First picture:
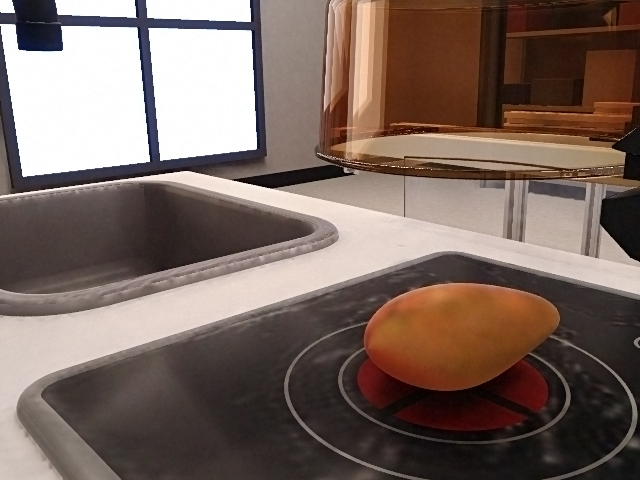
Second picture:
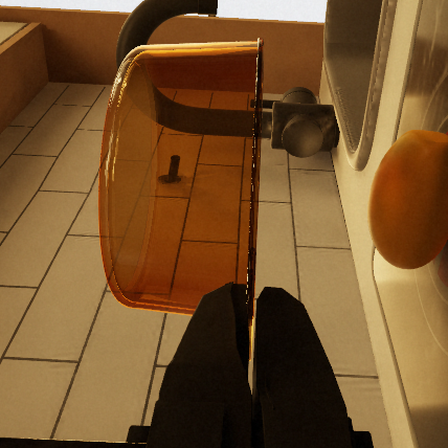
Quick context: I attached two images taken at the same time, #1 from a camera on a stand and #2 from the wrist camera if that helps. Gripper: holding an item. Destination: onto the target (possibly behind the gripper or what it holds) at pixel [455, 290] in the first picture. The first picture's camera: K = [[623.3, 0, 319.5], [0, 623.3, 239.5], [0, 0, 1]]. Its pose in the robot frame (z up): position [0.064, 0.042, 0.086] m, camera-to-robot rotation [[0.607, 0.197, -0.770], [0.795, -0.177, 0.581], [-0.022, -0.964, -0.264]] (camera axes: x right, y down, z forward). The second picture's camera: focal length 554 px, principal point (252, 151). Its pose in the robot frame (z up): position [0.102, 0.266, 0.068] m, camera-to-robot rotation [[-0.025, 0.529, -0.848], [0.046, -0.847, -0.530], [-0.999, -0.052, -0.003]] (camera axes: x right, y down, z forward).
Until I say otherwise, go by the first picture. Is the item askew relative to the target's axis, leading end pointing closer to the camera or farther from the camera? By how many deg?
1° farther

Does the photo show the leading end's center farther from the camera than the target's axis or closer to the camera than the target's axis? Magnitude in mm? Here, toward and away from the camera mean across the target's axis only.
5 mm farther

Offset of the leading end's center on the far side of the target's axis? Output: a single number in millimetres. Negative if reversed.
5

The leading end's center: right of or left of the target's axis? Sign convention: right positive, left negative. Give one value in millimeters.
6

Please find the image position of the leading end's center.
(483, 150)

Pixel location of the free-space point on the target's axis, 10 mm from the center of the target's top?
(456, 253)

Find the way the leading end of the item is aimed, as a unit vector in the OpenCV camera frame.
[0.03, 0.96, 0.27]

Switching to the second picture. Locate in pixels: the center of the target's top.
(370, 204)

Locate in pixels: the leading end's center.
(257, 180)

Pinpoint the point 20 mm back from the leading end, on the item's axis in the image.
(191, 177)

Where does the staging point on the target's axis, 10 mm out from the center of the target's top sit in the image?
(338, 203)

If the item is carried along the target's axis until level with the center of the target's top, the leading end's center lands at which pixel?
(375, 186)

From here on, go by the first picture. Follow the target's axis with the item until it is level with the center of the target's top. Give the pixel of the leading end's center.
(476, 285)

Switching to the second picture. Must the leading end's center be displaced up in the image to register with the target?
no

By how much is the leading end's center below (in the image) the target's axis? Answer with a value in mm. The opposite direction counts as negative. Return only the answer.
-6
